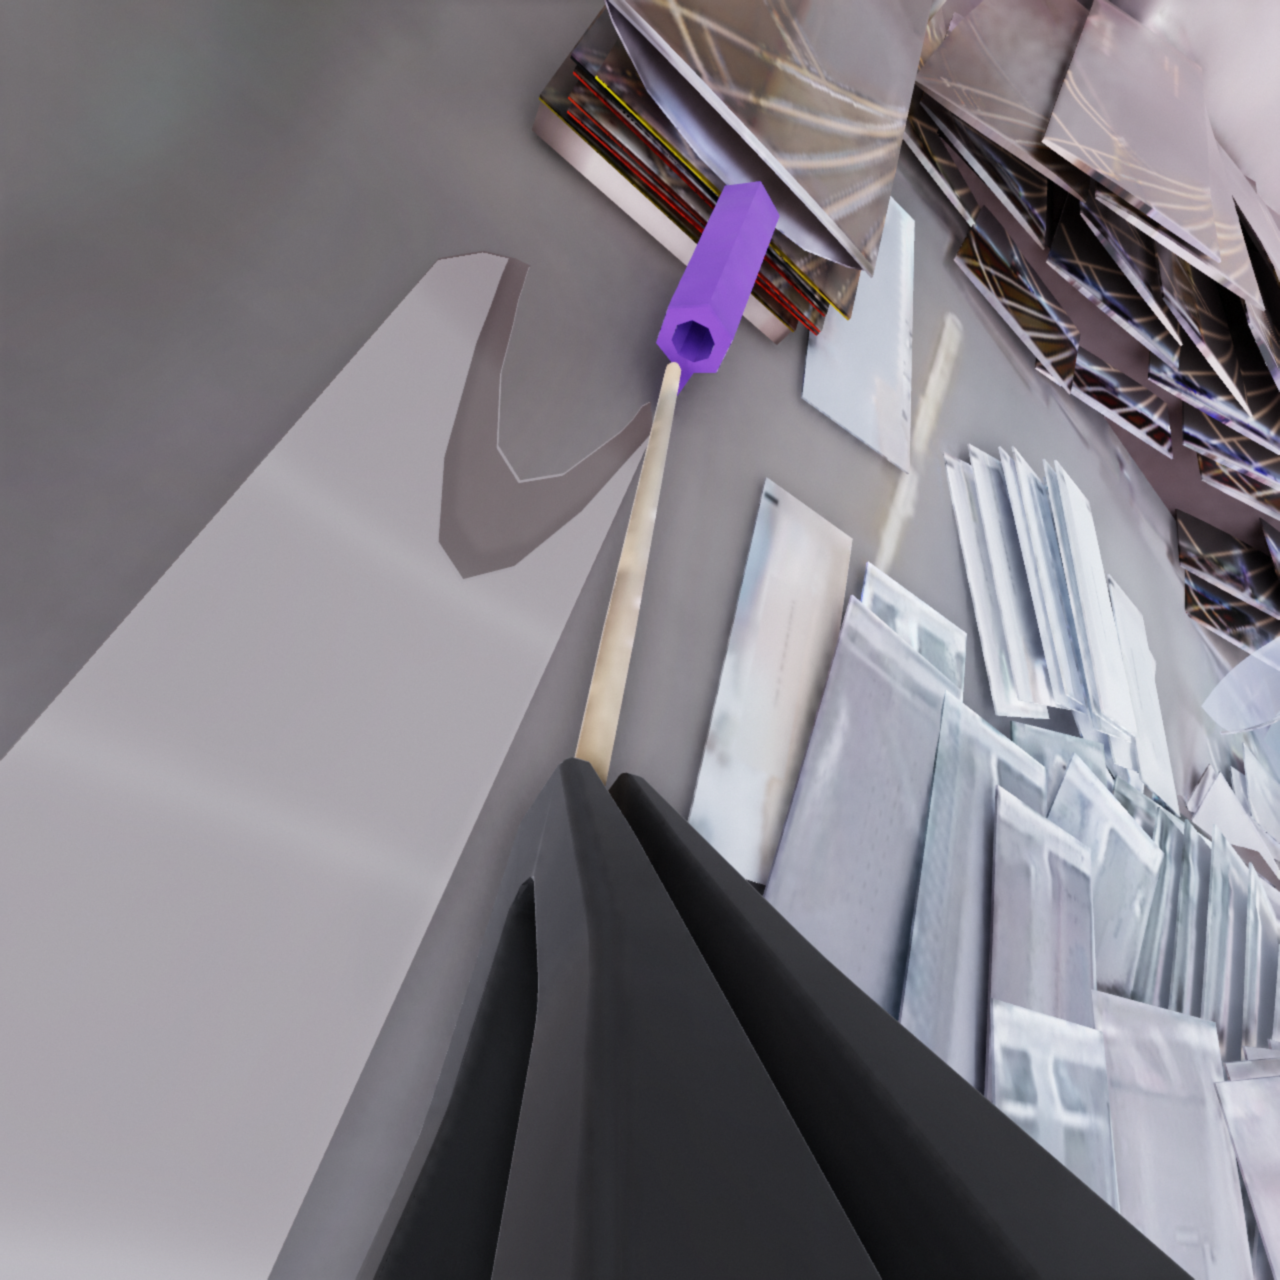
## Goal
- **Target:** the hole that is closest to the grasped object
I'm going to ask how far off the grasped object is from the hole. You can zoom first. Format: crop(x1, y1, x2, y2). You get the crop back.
crop(570, 300, 780, 510)
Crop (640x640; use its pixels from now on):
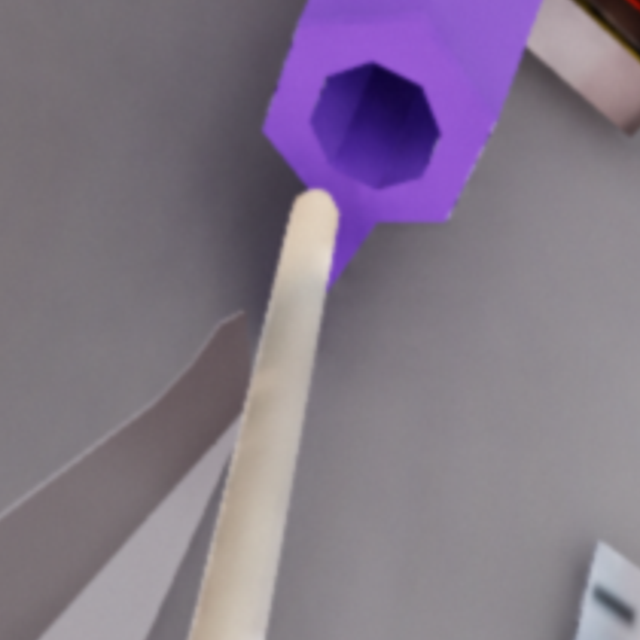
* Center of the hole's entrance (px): (374, 128)
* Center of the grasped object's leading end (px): (317, 202)
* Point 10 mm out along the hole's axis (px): (331, 231)
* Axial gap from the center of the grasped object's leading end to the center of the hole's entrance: 0.003 m
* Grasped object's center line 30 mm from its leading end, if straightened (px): (173, 536)
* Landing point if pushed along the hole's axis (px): (328, 175)

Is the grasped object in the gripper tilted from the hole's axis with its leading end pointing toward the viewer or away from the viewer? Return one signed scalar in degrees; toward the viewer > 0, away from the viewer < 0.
-2

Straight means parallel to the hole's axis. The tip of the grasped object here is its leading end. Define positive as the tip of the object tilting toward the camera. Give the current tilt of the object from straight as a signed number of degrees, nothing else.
-2

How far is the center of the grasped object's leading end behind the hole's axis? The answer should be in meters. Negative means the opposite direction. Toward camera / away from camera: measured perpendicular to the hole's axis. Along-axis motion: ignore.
0.005

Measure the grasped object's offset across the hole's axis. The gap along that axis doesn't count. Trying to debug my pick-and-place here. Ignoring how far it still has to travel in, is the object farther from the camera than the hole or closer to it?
Farther

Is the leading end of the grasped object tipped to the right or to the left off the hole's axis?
Left
